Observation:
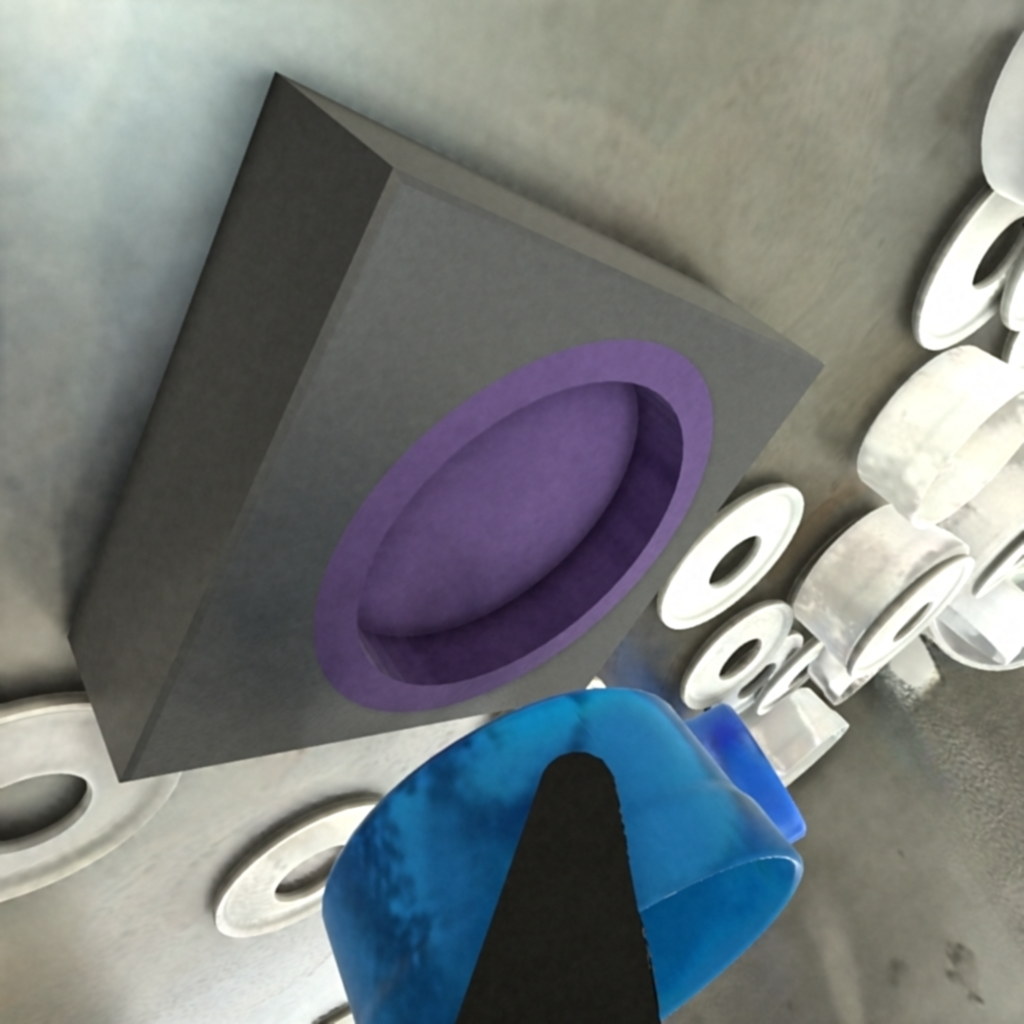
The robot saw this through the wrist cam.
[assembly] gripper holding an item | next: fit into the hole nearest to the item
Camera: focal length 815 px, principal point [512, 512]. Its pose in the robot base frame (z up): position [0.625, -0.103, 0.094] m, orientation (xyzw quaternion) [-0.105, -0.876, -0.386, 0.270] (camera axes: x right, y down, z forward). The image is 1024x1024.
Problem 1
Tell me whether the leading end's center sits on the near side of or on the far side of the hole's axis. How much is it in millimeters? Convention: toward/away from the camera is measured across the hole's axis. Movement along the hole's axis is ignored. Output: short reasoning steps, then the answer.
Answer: Leading end at [506, 812], hole at [533, 548]
Gap along the axis ≈ 26.5 mm
Pushed straight in, it lands at [417, 679]
Its miss has a component of 31.7 px to the far side
Scale that way ≈ 3.11 px/mm
Offset = 31.7 / 3.11 = 10.2 mm
=> Far side, 10.2 mm
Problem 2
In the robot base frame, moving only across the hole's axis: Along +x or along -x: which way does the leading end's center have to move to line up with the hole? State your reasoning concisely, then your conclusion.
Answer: Move right ≈ 27.4 mm, along [-0.94, -0.35, 0.00]
Move to the far side ≈ -10.2 mm, along [-0.35, 0.94, 0.00]
x: 27.4 × -0.94 + -10.2 × -0.35 = -22.2 mm
=> -x
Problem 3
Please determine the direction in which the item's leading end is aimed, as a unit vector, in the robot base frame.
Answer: [-0.11, 0.07, -0.99]
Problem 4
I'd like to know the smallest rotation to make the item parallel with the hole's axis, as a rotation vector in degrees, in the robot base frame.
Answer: [-4, -6, 0]
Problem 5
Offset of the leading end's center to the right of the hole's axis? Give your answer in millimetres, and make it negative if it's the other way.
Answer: -27.4
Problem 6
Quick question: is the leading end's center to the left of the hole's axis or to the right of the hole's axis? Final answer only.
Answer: Left
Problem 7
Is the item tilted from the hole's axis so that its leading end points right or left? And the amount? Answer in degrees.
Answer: Right, 4°
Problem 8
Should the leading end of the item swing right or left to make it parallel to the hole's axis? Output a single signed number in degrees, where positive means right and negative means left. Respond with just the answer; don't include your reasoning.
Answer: -4
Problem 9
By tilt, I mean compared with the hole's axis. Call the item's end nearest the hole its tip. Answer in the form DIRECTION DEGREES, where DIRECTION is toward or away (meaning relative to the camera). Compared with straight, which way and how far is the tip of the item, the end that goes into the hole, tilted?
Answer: away 6
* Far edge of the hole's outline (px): [573, 623]
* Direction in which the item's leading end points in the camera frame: [-0.46, -0.61, 0.64]
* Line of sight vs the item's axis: 67°
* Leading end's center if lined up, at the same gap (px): [642, 671]
